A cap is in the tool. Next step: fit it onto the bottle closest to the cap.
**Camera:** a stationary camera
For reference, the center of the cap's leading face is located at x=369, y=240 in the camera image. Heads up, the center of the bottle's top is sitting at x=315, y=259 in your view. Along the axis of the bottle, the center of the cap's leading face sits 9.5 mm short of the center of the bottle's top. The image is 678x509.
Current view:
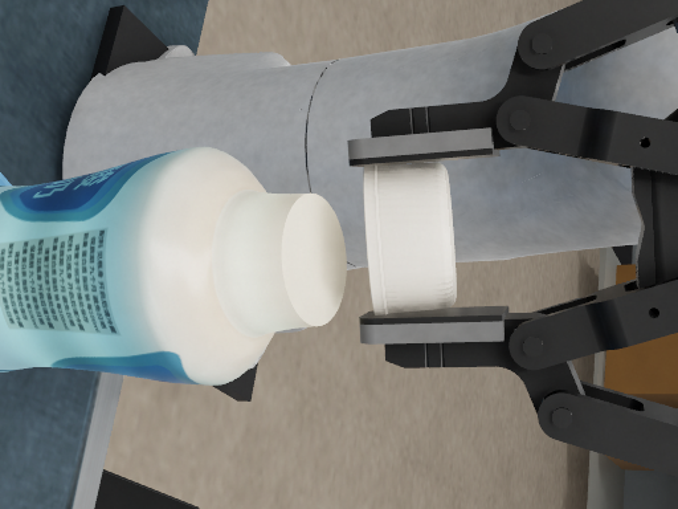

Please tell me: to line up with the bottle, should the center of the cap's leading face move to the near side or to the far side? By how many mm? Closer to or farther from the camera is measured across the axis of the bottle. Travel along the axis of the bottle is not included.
13.0 mm to the near side
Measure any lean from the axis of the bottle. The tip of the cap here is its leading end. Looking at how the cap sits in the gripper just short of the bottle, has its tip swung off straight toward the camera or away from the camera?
Its tip has swung 24° toward the camera.
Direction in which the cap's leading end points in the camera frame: [-0.99, 0.07, 0.07]
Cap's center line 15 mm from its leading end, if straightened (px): x=421, y=237
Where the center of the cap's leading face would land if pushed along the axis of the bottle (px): x=338, y=242
